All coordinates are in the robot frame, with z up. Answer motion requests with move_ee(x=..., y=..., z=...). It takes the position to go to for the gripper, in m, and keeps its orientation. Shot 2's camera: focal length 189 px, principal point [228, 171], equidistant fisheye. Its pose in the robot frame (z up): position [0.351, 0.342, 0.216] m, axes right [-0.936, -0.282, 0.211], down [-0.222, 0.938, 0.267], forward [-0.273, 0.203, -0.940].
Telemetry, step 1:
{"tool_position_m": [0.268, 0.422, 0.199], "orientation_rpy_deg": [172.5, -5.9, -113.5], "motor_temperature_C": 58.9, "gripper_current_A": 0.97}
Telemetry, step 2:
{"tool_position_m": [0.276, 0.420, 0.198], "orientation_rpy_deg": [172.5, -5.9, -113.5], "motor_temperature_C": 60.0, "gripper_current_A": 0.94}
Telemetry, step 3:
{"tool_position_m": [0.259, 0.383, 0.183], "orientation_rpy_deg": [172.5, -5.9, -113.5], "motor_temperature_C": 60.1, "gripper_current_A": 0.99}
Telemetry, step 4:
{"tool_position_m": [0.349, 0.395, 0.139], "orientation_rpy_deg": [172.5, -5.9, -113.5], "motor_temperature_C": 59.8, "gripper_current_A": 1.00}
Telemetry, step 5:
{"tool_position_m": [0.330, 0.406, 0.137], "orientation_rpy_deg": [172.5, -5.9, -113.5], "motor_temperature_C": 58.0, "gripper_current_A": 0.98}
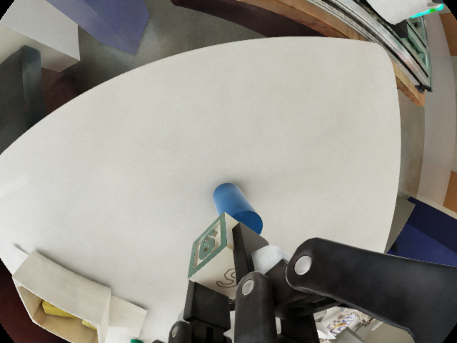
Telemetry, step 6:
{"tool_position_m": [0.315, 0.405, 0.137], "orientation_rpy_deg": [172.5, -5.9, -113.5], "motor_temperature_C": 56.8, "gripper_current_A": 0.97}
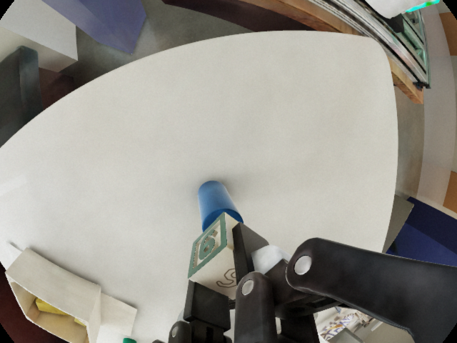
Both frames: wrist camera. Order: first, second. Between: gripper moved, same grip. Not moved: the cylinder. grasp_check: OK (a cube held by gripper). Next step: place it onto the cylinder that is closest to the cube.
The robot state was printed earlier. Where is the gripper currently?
[0.315, 0.405, 0.137]

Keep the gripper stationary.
move_ee(x=0.315, y=0.405, z=0.137)

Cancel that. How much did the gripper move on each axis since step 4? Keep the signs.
[-0.034, 0.010, -0.002]

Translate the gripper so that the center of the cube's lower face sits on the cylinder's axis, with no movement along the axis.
move_ee(x=0.314, y=0.405, z=0.137)
